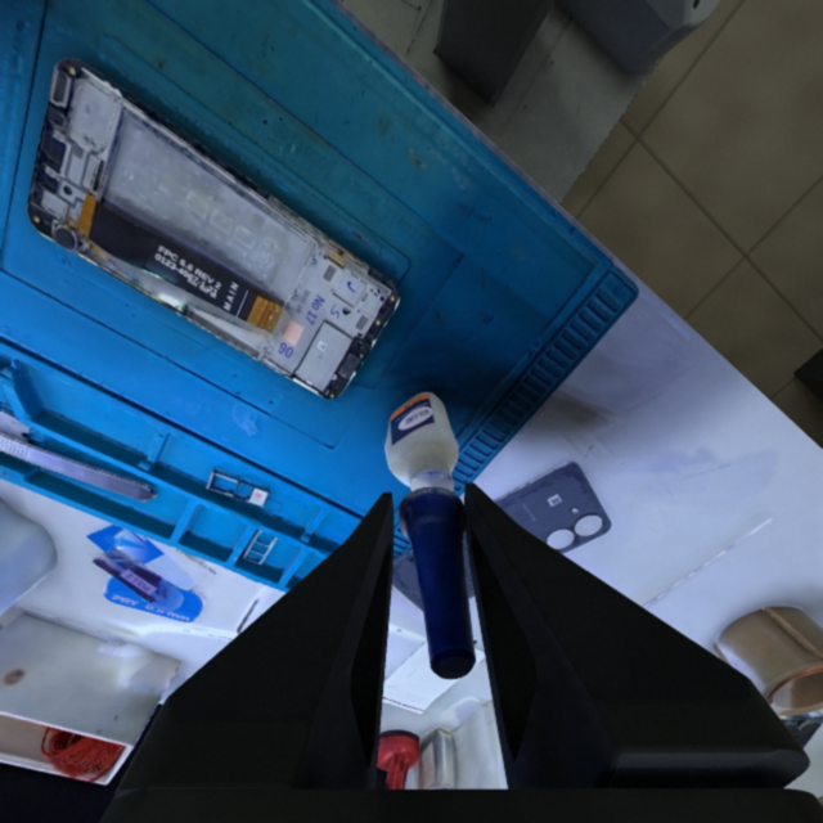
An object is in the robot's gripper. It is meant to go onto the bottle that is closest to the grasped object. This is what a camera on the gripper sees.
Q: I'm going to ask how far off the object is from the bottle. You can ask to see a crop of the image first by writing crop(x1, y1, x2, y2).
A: crop(210, 360, 550, 700)
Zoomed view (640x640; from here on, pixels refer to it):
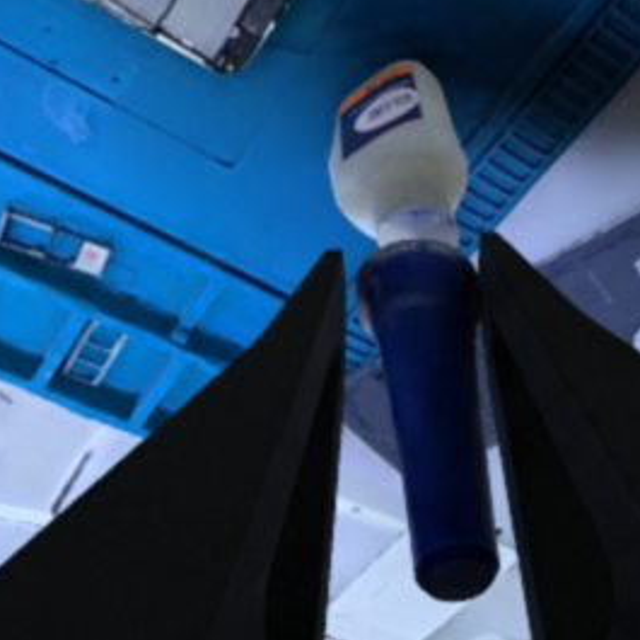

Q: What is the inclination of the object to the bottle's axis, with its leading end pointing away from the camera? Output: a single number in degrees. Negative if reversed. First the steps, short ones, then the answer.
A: If it were straight, the object would be seen about 41° from end-on
It's seen about 41° from end-on
Its tail end leans 41 - 41 = 0°
Final answer: 0

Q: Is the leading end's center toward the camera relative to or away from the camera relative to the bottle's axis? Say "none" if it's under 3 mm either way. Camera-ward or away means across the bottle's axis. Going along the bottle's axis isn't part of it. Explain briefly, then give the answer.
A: Leading end at x=416, y=284, bottle at x=418, y=238
Gap along the axis ≈ 19.5 mm
Pushed straight on, it lands at x=408, y=222
Its miss has a component of 17.8 px toward the camera
Scale that way ≈ 3.89 px/mm
Offset = 17.8 / 3.89 = 4.6 mm
Final answer: Toward

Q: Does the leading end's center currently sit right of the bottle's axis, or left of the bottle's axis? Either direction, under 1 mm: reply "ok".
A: Left

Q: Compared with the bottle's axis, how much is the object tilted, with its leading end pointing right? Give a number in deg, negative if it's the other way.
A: -1

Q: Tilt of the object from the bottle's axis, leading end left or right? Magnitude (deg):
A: Left, 1 degree
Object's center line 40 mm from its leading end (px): x=450, y=505
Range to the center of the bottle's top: 13.6 cm
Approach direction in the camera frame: [-0.03, -0.40, 0.92]
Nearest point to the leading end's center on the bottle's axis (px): x=427, y=302
